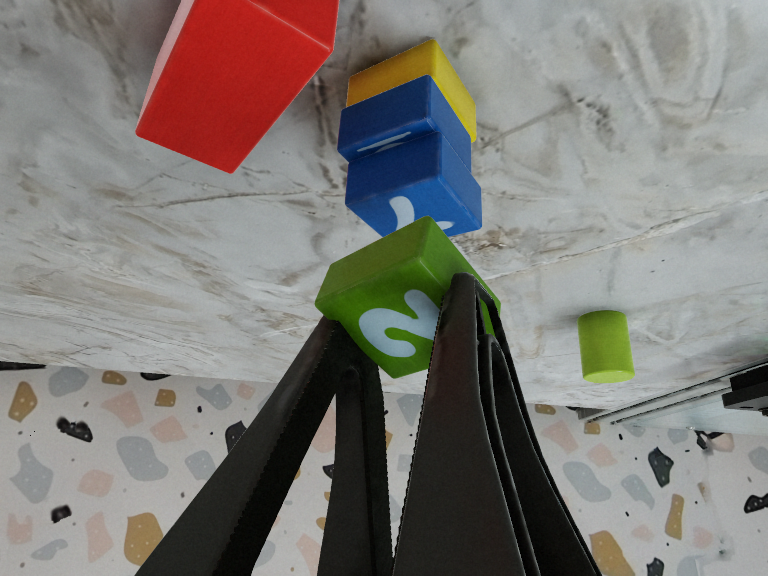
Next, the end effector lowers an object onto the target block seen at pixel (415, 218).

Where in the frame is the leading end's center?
[415, 282]
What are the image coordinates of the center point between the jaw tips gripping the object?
[410, 300]
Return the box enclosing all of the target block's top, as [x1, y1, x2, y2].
[342, 176, 484, 251]
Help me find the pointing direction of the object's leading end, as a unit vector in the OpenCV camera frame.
[0.21, -0.69, 0.69]
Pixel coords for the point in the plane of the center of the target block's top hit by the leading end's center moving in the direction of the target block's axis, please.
[417, 191]
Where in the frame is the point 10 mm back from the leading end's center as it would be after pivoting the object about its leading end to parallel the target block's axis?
[413, 323]
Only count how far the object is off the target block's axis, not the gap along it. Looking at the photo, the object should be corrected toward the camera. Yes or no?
No
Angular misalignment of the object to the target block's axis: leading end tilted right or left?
right
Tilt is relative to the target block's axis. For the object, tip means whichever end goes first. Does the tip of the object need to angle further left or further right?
Further left
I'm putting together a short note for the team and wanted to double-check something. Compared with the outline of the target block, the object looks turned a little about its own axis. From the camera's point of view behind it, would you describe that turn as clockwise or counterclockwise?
Counterclockwise
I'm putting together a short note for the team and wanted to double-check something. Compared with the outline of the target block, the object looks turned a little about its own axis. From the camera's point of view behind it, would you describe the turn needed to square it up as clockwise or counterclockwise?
Clockwise
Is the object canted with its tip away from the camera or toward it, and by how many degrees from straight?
Tip away from the camera, 22°
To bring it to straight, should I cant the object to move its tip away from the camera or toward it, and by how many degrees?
Tip toward the camera, 22°
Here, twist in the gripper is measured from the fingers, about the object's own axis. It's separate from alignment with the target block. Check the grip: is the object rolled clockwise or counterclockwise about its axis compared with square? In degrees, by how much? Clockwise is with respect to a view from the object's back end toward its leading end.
11 deg counterclockwise
